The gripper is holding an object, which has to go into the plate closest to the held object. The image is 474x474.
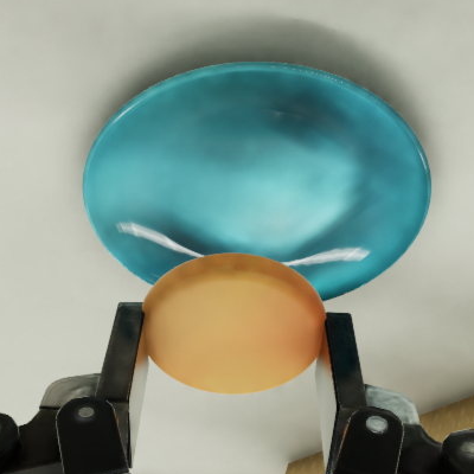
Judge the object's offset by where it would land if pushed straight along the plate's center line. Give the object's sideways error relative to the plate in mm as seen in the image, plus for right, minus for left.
-5 mm
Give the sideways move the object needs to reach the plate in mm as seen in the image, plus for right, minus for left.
+5 mm
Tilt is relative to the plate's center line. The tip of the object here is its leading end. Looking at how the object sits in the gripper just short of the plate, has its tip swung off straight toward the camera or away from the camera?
Its tip has swung 10° away from the camera.
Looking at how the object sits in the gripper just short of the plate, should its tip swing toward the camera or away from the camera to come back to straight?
Its tip should swing 10° toward the camera.
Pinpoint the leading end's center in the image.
(233, 316)
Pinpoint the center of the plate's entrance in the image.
(254, 210)
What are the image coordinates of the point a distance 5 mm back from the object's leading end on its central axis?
(233, 330)
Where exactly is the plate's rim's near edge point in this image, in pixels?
(260, 69)
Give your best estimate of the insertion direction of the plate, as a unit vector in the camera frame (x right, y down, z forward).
[0.01, -0.82, 0.58]
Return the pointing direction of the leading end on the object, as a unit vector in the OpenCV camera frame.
[0.00, -0.71, 0.71]
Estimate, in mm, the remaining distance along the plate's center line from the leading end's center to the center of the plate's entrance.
38 mm
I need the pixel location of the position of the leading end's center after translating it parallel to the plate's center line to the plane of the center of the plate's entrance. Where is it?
(237, 207)
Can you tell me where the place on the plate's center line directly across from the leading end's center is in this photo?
(252, 319)
